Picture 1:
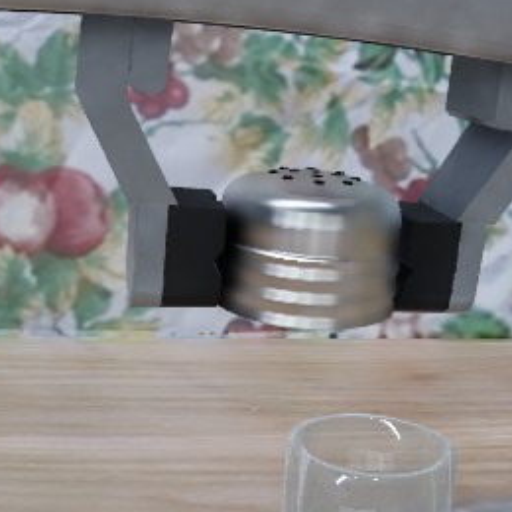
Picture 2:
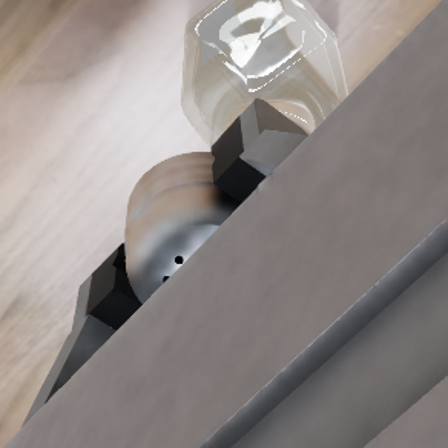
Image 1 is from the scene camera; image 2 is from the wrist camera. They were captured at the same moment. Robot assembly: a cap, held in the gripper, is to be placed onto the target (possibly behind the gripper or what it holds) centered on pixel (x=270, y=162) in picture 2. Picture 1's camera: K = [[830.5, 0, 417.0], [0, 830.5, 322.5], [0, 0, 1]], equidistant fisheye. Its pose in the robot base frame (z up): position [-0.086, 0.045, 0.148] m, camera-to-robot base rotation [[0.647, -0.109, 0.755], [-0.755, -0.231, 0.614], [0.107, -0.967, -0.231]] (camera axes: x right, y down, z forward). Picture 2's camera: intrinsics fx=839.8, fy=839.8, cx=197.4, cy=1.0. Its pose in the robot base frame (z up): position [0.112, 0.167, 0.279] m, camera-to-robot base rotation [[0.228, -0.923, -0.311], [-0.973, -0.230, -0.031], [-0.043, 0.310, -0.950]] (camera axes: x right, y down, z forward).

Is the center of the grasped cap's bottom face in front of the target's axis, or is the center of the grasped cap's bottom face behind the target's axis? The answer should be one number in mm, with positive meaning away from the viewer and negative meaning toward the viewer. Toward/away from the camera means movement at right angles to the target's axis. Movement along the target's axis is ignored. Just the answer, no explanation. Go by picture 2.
1
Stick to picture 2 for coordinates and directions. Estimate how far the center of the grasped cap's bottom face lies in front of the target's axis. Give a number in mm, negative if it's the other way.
-1
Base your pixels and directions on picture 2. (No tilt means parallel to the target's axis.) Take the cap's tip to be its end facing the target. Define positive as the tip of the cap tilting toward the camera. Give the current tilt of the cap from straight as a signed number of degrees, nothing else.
3
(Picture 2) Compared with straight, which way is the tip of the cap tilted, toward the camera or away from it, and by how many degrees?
Toward the camera, 3°
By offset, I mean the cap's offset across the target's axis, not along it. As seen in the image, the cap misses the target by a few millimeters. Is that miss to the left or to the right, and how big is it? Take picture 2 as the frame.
To the left, 16 mm
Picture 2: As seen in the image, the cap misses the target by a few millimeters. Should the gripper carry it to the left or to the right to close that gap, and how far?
To the right, 16 mm
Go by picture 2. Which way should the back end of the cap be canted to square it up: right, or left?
It should be canted left.
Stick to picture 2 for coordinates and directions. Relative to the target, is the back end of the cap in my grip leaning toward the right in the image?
Yes
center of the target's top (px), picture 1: (372, 443)
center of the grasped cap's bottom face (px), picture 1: (302, 298)
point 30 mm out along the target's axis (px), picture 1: (389, 275)
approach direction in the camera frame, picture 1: [-0.11, 0.97, 0.23]
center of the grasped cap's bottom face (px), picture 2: (200, 215)
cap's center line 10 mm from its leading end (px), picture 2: (201, 243)
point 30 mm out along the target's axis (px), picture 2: (276, 231)
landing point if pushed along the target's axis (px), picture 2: (204, 164)
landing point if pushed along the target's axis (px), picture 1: (293, 421)
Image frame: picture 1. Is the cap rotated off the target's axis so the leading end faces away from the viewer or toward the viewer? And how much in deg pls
5° away
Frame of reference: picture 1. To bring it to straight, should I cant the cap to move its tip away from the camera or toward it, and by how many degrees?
Tip toward the camera, 5°
